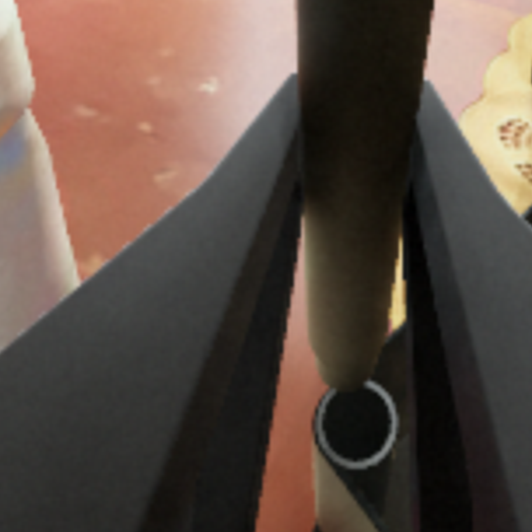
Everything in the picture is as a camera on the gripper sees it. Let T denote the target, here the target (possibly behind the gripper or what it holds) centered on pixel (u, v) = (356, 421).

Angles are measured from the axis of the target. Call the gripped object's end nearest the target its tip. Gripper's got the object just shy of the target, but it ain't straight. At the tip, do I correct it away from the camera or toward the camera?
Toward

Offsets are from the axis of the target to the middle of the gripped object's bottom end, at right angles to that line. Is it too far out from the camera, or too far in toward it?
Too far out from the camera, 9.4 mm.

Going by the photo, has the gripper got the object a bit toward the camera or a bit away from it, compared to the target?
A bit away from the camera, 9.4 mm.

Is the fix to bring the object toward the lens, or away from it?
Toward the lens, 9.4 mm.

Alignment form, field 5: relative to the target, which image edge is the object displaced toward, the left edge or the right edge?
Left edge

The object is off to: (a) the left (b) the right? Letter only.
a

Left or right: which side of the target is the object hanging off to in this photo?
left
